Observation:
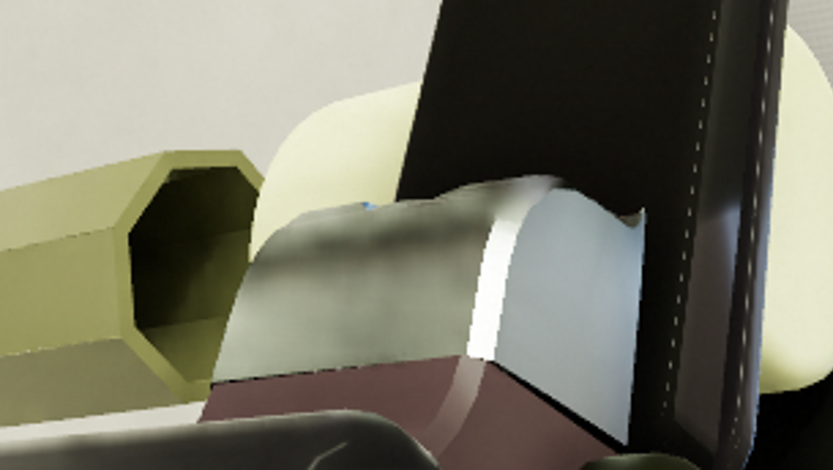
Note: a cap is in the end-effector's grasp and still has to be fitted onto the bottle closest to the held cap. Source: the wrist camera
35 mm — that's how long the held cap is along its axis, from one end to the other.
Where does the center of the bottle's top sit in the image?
x=214, y=272
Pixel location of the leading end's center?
x=361, y=268
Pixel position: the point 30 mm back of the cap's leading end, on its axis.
x=722, y=201
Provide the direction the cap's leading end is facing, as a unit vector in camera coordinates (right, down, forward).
[-0.86, 0.25, 0.45]
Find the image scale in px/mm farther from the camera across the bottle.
9.5
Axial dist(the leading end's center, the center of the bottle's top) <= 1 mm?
no
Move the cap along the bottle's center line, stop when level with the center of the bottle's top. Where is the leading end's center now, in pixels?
x=194, y=297
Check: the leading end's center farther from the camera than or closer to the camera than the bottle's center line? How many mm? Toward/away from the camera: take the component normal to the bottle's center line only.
closer, 2.4 mm
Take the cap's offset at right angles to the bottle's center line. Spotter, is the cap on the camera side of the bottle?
Yes
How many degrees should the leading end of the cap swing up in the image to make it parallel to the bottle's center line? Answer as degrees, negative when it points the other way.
+1
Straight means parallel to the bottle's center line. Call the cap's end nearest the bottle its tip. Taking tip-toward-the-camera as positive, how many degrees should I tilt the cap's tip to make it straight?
-3 degrees
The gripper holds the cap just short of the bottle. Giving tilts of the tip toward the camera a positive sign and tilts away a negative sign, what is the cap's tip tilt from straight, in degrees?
+3°
